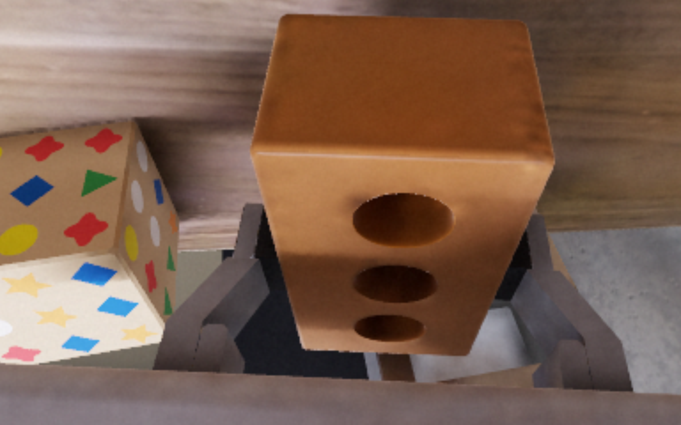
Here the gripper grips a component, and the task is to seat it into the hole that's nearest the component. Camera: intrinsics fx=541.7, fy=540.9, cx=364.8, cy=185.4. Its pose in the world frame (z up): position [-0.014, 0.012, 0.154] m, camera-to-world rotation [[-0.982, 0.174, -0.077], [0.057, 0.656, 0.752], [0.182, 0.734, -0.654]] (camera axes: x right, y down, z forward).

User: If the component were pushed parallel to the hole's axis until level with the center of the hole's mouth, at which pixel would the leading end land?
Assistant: (384, 318)

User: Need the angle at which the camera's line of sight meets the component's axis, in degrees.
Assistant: 24.6°

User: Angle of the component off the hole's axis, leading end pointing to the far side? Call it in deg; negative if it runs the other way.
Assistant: +5.7

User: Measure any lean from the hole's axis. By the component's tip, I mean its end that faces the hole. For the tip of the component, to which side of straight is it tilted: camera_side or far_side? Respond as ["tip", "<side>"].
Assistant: ["tip", "far_side"]

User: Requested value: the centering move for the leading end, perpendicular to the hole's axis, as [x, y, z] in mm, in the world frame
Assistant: [-33.4, 2.5, 5.0]

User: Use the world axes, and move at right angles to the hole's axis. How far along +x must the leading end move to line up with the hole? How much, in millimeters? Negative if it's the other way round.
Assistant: -33.4

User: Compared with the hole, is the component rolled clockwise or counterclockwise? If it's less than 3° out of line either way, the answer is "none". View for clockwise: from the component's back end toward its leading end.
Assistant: clockwise

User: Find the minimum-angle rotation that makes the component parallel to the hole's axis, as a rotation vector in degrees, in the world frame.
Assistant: [5, 0, -2]

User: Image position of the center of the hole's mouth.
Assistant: (478, 315)

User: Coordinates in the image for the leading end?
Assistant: (386, 298)

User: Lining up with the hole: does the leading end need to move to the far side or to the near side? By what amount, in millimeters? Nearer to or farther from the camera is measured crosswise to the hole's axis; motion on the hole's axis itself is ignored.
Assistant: far side, 10.3 mm

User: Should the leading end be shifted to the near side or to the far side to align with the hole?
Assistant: far side

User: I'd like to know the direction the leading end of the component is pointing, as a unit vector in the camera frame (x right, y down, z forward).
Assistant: [0.00, 0.59, 0.81]

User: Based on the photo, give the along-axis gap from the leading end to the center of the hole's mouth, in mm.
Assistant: 13.9 mm
